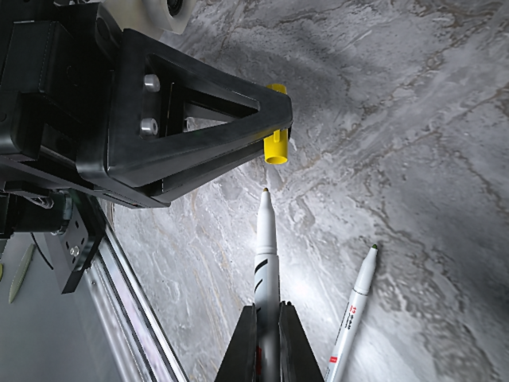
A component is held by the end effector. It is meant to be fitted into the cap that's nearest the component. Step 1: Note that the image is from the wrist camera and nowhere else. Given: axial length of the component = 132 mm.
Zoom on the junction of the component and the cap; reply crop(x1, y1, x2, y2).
crop(220, 140, 340, 260)
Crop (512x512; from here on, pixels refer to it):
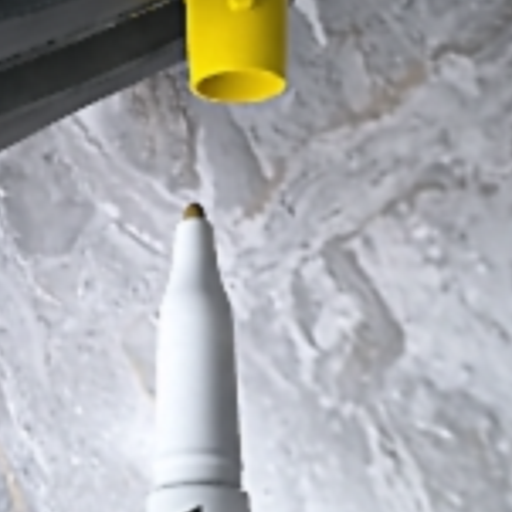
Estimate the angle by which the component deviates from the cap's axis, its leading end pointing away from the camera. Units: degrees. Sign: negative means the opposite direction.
13
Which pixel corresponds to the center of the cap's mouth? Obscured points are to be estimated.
(239, 86)
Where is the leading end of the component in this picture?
(194, 203)
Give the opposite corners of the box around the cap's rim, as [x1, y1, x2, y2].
[197, 71, 280, 101]
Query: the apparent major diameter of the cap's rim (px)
84
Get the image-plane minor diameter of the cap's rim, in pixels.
30
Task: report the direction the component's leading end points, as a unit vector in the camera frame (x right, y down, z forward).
[0.01, -0.89, 0.46]
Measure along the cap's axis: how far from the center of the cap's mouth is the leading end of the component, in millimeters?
13.7 mm
